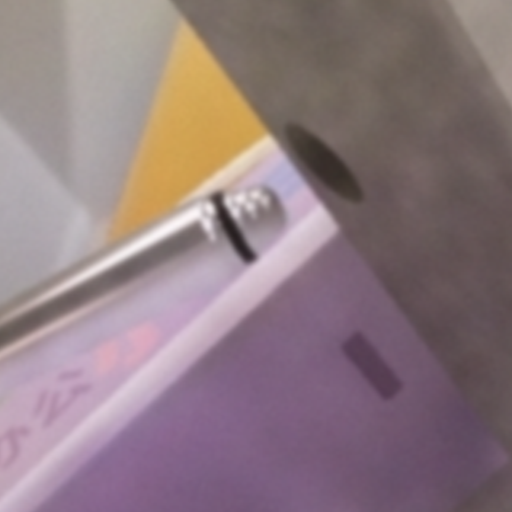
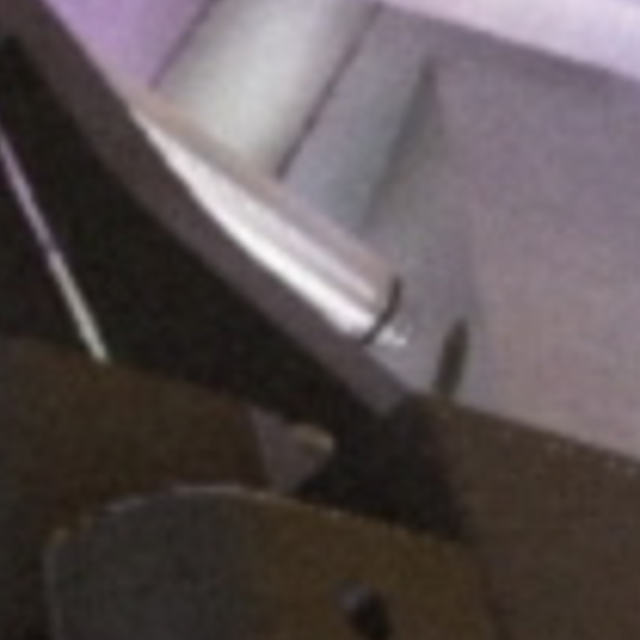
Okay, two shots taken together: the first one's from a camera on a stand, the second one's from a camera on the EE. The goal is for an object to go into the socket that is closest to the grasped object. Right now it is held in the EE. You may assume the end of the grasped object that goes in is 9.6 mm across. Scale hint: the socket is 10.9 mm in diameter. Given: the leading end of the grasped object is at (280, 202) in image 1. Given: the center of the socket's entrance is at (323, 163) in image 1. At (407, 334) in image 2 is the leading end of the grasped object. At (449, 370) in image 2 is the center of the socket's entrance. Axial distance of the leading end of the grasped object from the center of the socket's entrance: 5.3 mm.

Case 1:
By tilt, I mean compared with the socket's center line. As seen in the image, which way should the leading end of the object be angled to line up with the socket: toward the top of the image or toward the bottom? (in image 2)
top

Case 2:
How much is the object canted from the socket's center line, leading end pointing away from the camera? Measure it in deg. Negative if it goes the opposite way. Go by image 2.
15
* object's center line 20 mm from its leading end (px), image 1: (115, 290)
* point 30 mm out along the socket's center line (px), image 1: (103, 363)
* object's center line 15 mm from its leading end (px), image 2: (298, 257)
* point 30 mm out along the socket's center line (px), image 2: (178, 282)
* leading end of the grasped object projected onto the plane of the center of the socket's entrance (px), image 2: (454, 349)
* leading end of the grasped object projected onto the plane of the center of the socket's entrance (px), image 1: (318, 167)

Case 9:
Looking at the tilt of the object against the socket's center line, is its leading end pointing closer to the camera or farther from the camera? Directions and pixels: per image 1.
closer

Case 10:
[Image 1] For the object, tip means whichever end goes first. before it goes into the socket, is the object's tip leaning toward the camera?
yes
